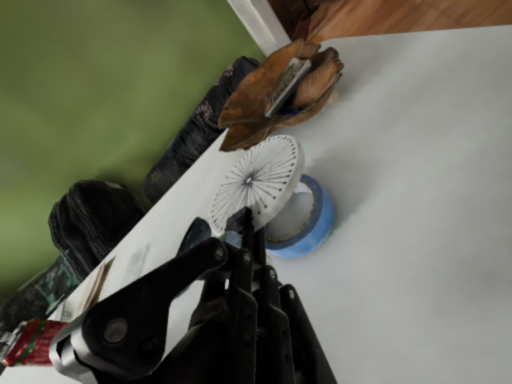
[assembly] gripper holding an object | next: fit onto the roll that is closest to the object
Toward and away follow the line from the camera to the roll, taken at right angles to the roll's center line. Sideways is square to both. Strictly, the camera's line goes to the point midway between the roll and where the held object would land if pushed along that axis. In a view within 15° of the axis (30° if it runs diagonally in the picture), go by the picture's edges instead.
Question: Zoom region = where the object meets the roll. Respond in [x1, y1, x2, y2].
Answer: [160, 30, 380, 250]
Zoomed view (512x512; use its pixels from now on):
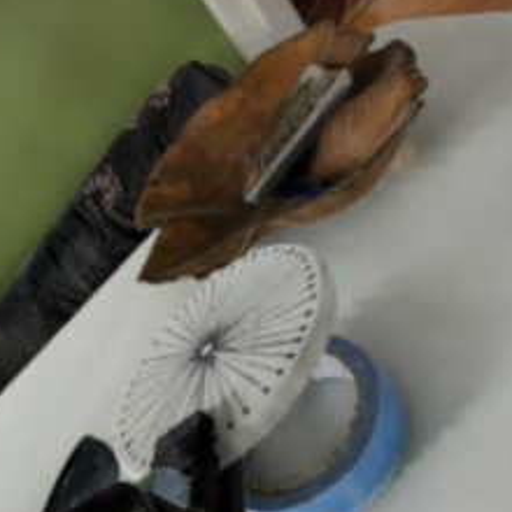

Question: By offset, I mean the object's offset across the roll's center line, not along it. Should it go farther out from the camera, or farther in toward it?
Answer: Farther out from the camera, 17 mm.

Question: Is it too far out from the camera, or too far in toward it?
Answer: Too far in toward the camera, 17 mm.

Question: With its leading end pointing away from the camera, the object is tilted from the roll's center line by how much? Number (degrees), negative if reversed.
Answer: -6.7

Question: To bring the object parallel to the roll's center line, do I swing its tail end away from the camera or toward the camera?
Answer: Toward
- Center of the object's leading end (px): (220, 362)
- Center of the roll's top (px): (285, 415)
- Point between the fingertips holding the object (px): (199, 439)
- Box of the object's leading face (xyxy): [127, 256, 339, 489]
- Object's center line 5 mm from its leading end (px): (211, 355)
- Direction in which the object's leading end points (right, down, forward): [0.67, 0.56, 0.49]
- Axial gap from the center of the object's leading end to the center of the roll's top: 0.061 m
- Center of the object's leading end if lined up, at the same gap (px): (201, 347)
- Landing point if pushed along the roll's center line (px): (305, 433)
